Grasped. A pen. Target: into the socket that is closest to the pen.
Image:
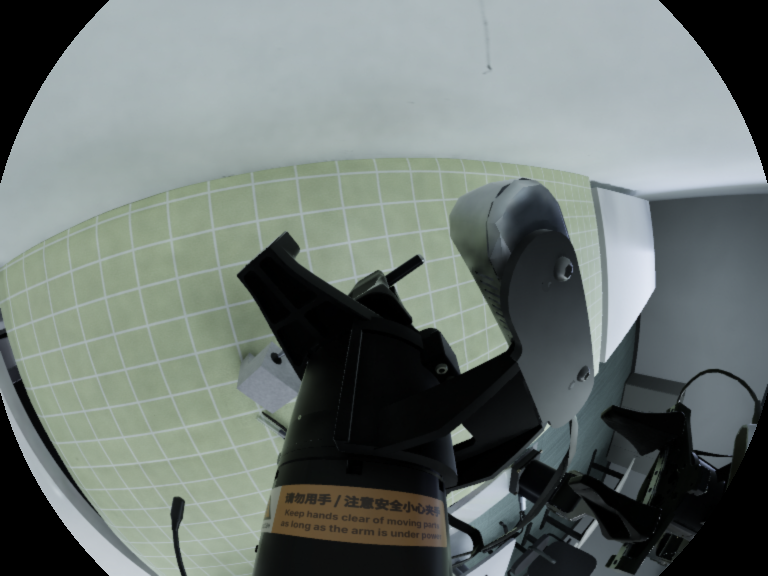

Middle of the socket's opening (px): (276, 358)
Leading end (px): (278, 356)
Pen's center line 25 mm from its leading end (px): (301, 340)
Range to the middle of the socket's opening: 22.7 cm
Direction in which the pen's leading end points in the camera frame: [-0.82, 0.56, 0.07]
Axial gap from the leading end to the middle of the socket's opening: 0.0036 m
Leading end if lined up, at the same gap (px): (278, 356)
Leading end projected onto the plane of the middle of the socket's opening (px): (276, 358)
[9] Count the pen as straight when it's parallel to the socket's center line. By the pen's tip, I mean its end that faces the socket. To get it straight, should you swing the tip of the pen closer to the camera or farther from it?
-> farther
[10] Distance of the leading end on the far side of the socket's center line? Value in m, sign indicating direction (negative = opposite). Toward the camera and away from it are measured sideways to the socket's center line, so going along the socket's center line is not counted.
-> -0.0002
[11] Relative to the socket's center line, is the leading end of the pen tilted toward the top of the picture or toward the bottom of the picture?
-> Up
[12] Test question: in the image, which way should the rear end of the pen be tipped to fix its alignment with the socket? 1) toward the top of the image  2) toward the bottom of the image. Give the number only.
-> 1
